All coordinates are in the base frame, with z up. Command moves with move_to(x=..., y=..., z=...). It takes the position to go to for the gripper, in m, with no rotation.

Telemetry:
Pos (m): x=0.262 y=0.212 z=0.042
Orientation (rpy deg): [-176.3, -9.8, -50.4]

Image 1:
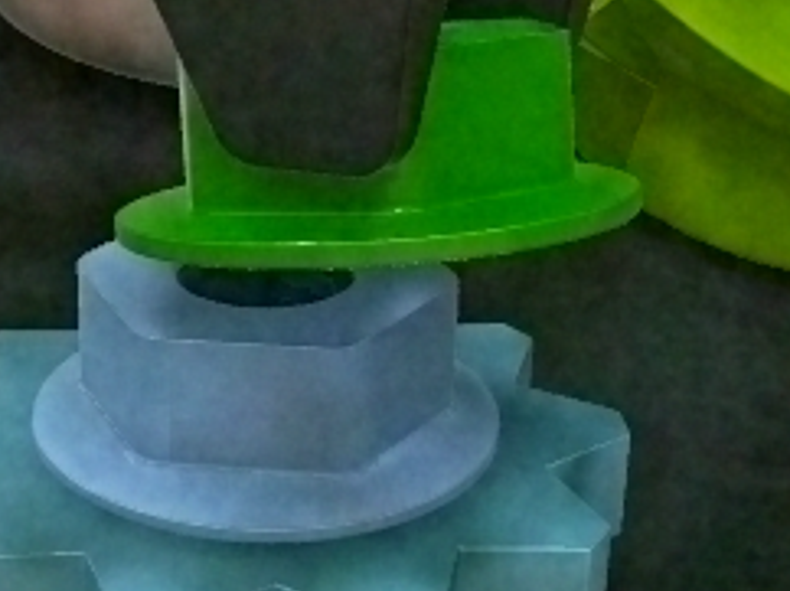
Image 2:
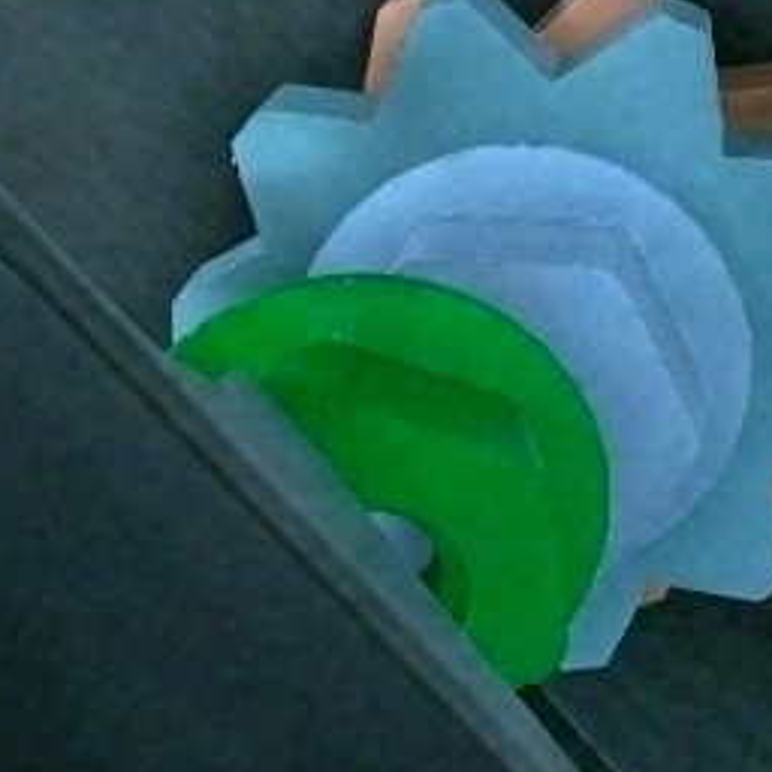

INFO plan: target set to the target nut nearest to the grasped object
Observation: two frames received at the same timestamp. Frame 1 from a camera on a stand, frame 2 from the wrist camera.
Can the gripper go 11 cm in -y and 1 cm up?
move_to(x=0.262, y=0.102, z=0.052)
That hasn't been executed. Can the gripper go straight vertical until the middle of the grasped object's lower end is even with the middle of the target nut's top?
move_to(x=0.262, y=0.212, z=0.036)
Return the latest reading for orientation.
[-176.3, -9.8, -50.4]
